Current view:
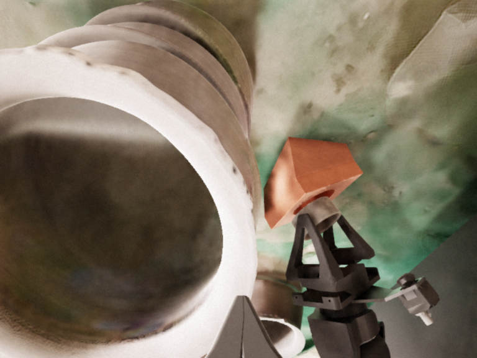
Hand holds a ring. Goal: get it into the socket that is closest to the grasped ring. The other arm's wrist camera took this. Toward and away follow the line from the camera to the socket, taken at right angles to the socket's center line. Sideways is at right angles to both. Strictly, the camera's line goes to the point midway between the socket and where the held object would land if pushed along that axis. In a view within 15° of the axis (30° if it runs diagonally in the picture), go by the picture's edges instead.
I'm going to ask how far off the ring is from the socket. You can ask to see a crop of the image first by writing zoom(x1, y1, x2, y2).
zoom(240, 160, 350, 270)
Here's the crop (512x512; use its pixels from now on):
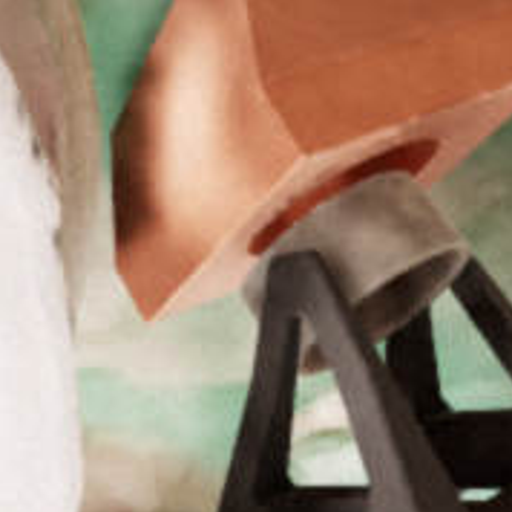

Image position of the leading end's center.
[325, 237]

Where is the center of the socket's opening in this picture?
[343, 199]

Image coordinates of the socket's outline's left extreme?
[249, 254]

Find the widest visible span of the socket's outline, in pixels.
220 px

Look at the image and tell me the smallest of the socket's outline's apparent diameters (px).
45 px

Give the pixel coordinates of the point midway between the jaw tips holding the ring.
[357, 232]

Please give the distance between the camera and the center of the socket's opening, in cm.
40.5 cm

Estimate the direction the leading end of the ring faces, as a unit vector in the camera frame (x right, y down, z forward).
[-0.49, -0.73, 0.48]

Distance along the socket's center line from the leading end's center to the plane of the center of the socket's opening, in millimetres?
8.8 mm

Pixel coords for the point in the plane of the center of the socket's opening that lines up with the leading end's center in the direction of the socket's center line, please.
[308, 210]

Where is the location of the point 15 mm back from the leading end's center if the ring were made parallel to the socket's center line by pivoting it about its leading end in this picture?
[354, 285]

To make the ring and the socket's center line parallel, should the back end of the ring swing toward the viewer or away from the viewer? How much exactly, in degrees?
away, 5 deg

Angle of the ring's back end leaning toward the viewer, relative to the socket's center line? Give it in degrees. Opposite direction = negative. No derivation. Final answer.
5

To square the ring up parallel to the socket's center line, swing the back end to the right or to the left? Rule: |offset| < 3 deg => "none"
left

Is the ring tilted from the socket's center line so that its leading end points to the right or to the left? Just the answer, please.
left

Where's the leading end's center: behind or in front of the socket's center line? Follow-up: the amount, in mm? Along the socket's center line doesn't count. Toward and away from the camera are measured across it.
Can't tell exactly from this view: probably between 15.0 mm in front and 2.0 mm behind. I'd look again from closer, or from another side.

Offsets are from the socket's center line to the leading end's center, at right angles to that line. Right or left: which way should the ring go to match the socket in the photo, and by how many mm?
Right, 9.9 mm

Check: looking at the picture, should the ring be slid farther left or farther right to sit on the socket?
Farther right

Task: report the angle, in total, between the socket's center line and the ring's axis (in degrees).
8 deg
